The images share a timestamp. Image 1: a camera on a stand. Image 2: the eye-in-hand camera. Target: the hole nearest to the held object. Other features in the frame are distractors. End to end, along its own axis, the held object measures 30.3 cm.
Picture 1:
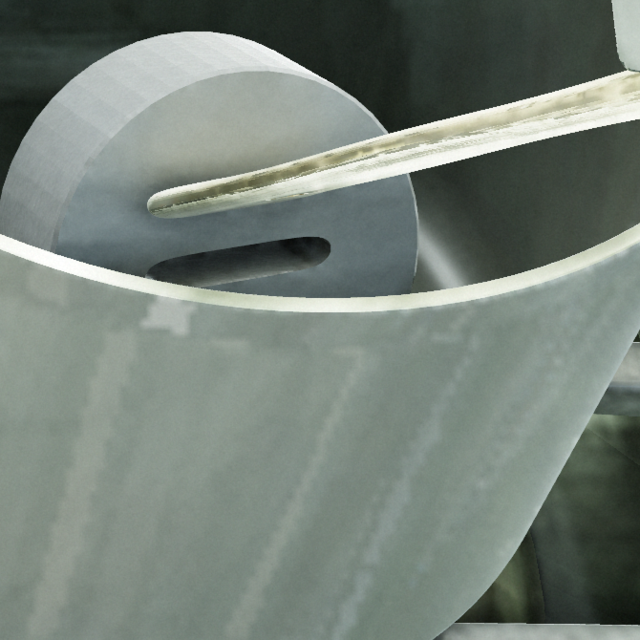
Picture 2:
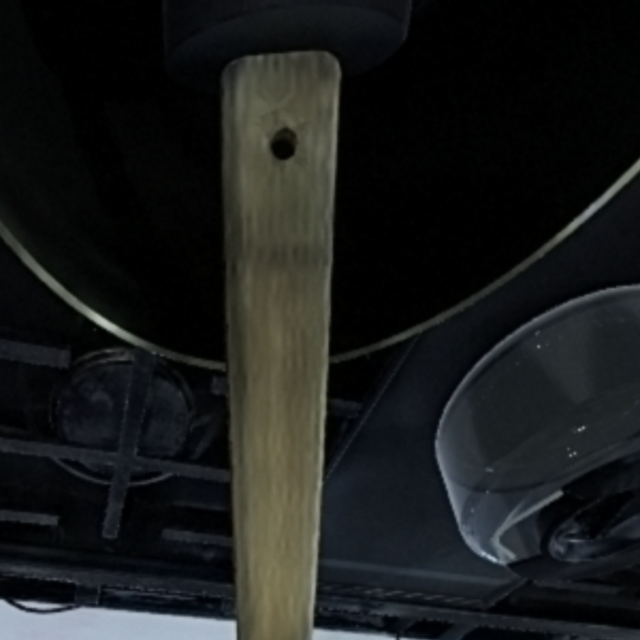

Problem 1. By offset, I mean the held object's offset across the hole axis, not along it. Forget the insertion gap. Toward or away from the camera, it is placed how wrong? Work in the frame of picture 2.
Too much toward the camera

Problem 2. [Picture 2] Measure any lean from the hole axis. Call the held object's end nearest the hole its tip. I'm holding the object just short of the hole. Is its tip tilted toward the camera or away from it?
Away from the camera.

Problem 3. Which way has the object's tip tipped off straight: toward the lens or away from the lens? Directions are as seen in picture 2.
Away from the lens, by 22°.

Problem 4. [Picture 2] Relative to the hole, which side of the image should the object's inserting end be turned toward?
Right

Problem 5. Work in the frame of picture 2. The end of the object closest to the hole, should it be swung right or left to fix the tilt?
It should be swung right.

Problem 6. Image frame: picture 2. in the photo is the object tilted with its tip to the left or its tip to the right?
left
